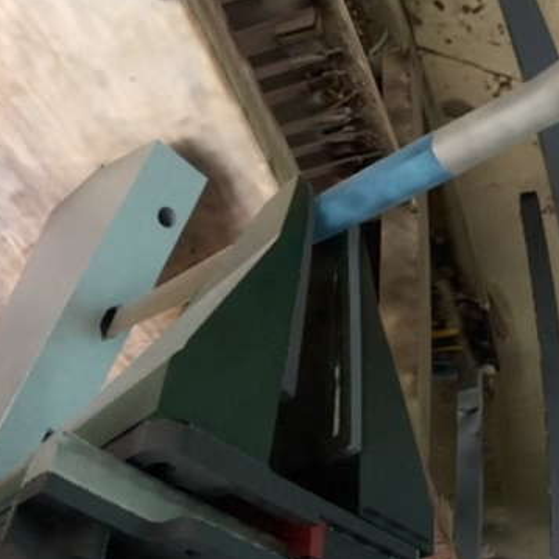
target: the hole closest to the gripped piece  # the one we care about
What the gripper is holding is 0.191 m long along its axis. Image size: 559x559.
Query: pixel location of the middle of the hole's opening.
x=111, y=322

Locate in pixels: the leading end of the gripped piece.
x=111, y=324

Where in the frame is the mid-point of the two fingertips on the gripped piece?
x=295, y=225

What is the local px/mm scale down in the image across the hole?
2.7

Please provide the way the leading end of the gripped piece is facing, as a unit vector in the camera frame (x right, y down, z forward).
[-0.50, 0.30, 0.81]

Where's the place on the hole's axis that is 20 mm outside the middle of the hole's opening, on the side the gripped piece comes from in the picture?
x=138, y=319

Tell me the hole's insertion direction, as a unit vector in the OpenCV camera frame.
[-0.52, 0.13, 0.84]

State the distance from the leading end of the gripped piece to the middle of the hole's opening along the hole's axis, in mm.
3.2

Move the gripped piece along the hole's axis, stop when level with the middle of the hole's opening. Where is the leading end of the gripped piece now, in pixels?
x=107, y=324

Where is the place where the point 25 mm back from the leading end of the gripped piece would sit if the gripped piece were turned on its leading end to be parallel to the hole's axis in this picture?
x=146, y=320

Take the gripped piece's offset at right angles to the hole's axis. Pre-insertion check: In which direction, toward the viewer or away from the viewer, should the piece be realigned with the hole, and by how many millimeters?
Away from the viewer, 1.8 mm

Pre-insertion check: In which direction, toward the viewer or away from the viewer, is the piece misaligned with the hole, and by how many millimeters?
Toward the viewer, 1.8 mm

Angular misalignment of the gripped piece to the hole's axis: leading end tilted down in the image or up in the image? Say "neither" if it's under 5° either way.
Down

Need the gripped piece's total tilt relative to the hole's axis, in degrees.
10
